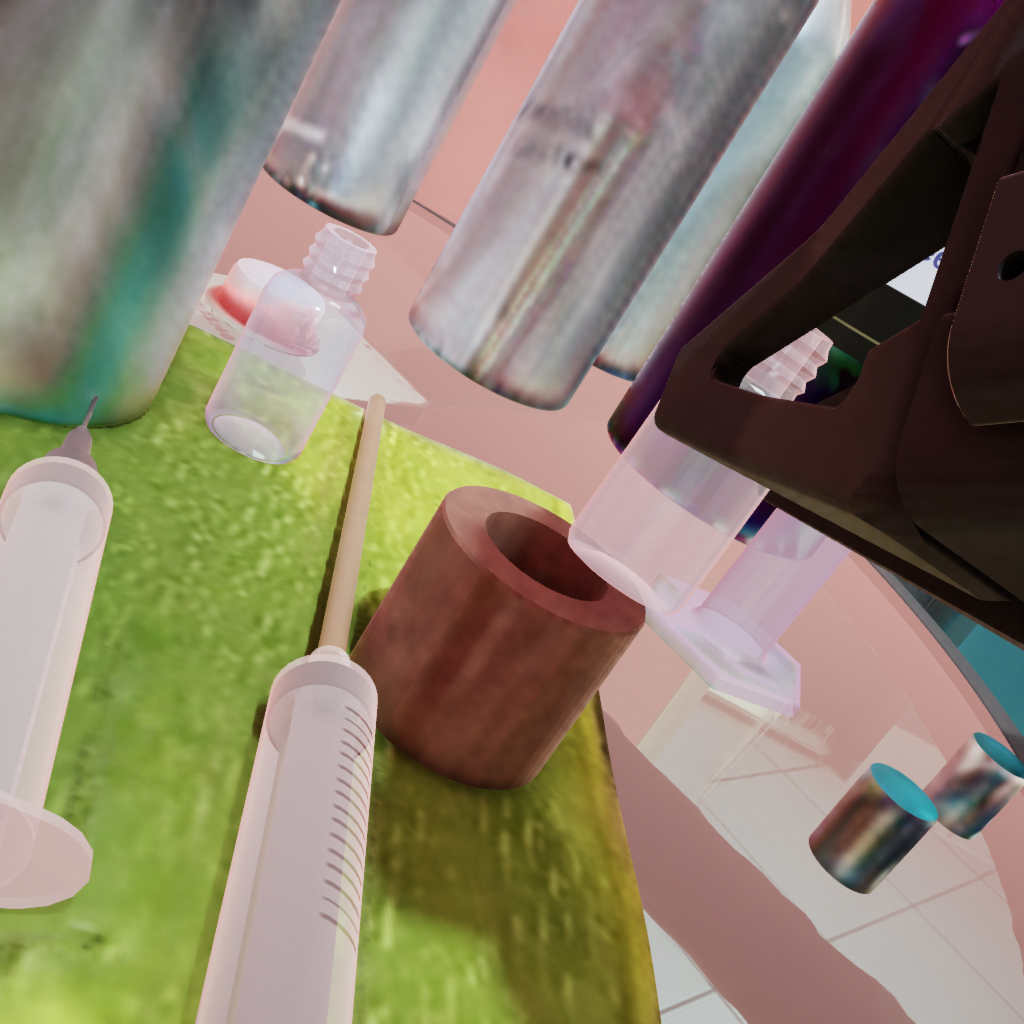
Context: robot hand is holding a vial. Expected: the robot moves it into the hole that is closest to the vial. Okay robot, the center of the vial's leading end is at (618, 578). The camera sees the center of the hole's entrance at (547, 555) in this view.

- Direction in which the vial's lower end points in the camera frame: [-0.56, 0.81, 0.18]
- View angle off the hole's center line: 68.3°

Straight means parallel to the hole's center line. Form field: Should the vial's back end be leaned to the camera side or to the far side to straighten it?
The back end should be leaned 10.8° to the camera side.

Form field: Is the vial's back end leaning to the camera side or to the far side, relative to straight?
The back end leans 10.8° to the far side.
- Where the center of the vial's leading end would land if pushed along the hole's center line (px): (607, 594)

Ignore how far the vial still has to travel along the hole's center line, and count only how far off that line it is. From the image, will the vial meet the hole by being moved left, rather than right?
Yes

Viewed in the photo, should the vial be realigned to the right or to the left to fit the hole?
Left
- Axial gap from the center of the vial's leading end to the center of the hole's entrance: 4 mm
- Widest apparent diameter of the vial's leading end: 133 px
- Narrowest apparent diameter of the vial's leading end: 23 px

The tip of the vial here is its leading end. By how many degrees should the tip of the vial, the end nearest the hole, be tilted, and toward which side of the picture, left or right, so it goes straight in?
1.5° to the right
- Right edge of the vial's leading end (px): (672, 617)
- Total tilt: 10.9°
